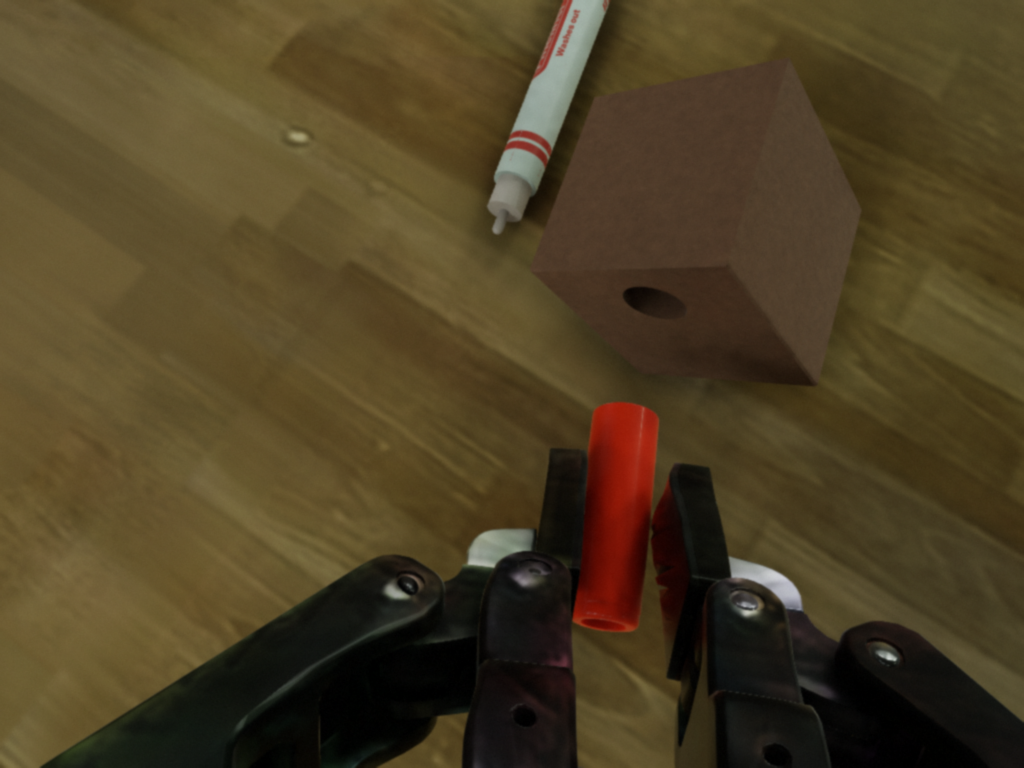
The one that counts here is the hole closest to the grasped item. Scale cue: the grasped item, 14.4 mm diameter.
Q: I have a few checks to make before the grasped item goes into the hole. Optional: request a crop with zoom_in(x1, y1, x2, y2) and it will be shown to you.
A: zoom_in(360, 220, 830, 690)
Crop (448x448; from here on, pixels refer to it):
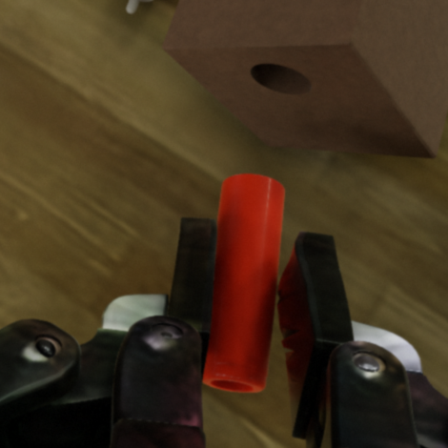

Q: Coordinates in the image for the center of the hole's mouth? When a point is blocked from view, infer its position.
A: [280, 79]

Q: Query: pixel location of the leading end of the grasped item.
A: [253, 187]

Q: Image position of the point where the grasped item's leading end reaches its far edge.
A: [250, 200]

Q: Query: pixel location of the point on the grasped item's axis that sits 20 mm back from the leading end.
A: [244, 269]

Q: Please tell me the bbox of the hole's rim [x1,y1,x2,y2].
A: [250, 63, 311, 94]

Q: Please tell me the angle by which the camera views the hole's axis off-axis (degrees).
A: 65

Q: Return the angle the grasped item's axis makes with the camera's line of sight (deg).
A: 64

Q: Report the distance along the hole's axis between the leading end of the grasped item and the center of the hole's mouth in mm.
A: 27.8 mm

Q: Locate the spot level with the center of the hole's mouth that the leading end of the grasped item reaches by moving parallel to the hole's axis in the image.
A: [287, 81]

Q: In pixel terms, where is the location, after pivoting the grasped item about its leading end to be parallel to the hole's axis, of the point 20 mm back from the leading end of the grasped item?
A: [227, 269]

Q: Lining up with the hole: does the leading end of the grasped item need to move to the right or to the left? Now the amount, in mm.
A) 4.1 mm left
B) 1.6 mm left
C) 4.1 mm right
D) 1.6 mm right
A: B

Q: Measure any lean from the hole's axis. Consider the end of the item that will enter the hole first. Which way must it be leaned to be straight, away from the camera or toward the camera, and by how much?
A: Toward the camera, 10°

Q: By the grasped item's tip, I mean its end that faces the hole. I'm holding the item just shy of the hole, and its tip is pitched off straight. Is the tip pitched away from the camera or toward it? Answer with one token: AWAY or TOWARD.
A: AWAY

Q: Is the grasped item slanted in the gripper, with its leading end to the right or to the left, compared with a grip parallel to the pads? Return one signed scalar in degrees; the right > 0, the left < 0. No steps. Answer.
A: 1

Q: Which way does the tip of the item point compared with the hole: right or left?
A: Left

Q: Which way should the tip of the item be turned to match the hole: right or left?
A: Right
